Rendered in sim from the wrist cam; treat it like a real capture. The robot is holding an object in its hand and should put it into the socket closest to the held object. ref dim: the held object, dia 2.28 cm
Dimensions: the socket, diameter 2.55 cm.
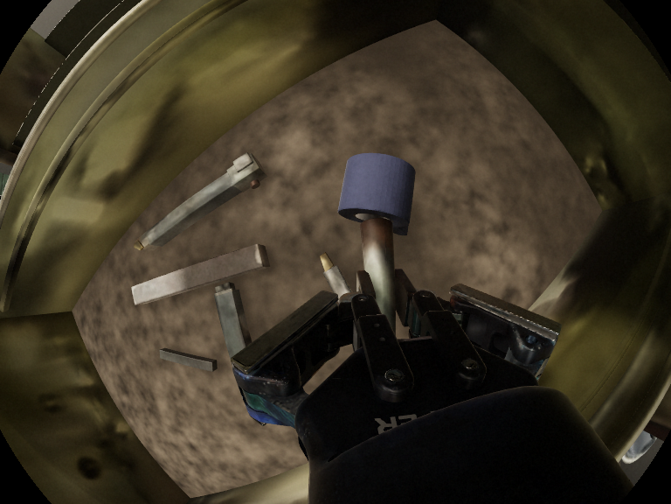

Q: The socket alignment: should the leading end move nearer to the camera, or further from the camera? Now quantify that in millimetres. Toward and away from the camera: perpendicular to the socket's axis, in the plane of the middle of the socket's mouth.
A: Can't tell exactly from this view: somewhere between 3.0 mm nearer and 11.0 mm further. I'd look again from closer, or from another side.

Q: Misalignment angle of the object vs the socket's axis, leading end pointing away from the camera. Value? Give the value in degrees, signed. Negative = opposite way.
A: 14

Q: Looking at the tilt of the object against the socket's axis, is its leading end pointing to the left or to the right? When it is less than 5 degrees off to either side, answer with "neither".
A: Left

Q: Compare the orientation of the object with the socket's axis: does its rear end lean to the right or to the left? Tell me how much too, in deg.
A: Right, 13 degrees

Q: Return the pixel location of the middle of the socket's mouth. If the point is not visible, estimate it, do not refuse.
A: [373, 218]

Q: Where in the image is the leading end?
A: [376, 224]

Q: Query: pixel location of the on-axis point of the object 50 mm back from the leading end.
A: [381, 298]

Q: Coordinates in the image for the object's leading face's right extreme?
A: [392, 224]

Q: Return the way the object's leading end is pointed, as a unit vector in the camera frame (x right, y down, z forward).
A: [-0.02, -0.95, 0.32]

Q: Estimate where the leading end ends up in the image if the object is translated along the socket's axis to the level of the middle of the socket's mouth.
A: [377, 218]

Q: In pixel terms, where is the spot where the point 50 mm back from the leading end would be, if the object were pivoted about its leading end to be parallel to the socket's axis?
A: [363, 298]
